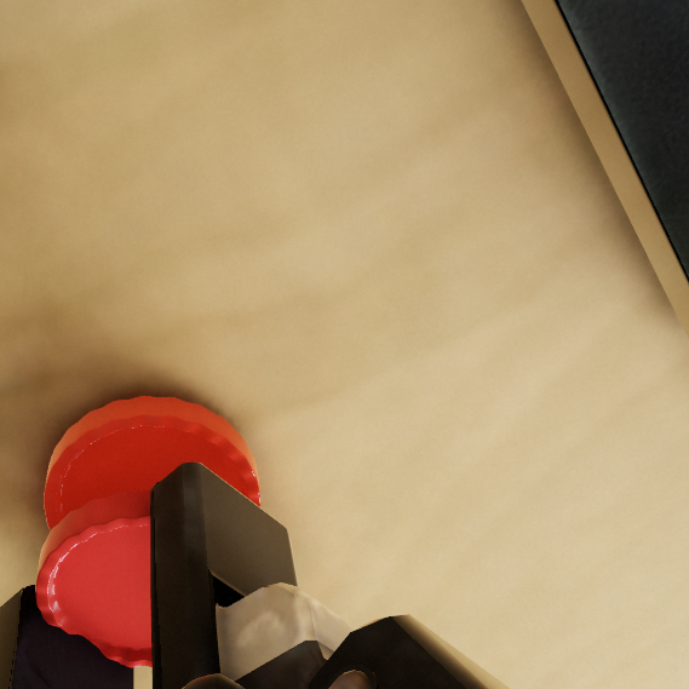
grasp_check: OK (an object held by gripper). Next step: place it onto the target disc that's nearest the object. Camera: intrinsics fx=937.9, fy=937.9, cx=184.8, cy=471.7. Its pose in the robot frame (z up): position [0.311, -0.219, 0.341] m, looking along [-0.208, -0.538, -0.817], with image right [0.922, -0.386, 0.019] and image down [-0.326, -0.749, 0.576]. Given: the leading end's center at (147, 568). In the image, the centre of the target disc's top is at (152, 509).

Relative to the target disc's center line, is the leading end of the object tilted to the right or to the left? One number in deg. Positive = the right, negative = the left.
0.1
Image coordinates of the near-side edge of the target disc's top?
(154, 415)
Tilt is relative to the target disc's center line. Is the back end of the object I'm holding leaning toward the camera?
No.
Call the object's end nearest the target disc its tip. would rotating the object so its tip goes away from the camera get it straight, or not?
yes
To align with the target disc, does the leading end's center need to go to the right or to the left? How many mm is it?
0.5 mm right
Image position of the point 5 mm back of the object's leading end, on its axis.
(147, 594)
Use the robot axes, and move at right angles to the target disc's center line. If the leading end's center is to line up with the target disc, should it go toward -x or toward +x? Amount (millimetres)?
3.8 mm +x
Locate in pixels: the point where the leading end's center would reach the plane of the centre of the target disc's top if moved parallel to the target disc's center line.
(148, 550)
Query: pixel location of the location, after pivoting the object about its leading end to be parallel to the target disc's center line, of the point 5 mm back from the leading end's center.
(147, 591)
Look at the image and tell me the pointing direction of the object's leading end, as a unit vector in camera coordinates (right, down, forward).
[-0.01, -0.65, 0.76]
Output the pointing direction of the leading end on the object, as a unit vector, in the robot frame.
[0.04, 0.08, -1.00]
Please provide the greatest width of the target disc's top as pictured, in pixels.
218
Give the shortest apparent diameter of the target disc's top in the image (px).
173
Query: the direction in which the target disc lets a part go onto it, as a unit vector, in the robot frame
[0.00, 0.00, -1.00]
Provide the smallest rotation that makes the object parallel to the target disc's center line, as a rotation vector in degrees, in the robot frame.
[-5, 2, 0]
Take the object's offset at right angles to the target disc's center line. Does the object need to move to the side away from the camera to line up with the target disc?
No
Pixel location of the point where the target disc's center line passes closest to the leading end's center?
(152, 526)
